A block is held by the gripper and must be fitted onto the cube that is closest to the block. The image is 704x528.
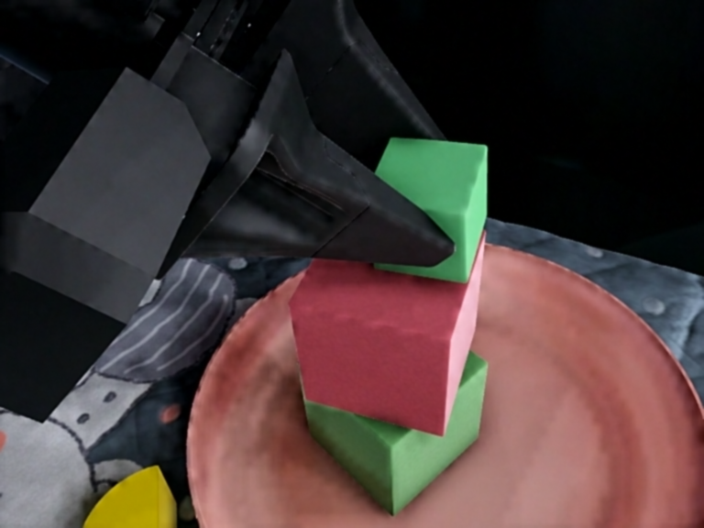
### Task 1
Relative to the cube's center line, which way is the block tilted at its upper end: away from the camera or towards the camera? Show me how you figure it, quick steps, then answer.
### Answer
Lower end at (431, 242)
20 mm back along its center line: (427, 195)
If it were straight, that would be at (433, 190)
The difference has a component of 4.4 px towards the camera
At about 2.08 px/mm, that's 4.4 / 2.08 = 2.1 mm
Its upper end leans asin(2.1 / 20) = 6° that way, so its lower end points away from the camera
Final answer: Towards

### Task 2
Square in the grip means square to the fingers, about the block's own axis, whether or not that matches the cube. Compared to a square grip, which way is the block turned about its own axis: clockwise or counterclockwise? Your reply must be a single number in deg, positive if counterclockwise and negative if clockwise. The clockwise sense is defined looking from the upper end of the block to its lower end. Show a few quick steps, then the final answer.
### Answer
Across its lower end, its midline runs from (387, 235) to (477, 248)
Square in the fingers, that would run from (385, 240) to (478, 243)
So it's rolled about 9° clockwise
Final answer: -9

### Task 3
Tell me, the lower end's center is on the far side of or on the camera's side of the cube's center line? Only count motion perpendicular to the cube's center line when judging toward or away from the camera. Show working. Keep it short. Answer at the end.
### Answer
Lower end at (431, 242), cube at (391, 263)
Gap along the axis ≈ 5.1 mm
Pushed straight on, it lands at (430, 254)
Its miss has a component of 9.8 px away from the camera
Scale that way ≈ 2.15 px/mm
Offset = 9.8 / 2.15 = 4.6 mm
Final answer: Far side

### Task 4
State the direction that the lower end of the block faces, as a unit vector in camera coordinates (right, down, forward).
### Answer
[0.15, 0.65, 0.74]

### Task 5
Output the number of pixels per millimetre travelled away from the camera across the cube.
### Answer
2.2

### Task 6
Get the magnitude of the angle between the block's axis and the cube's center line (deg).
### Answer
8 degrees
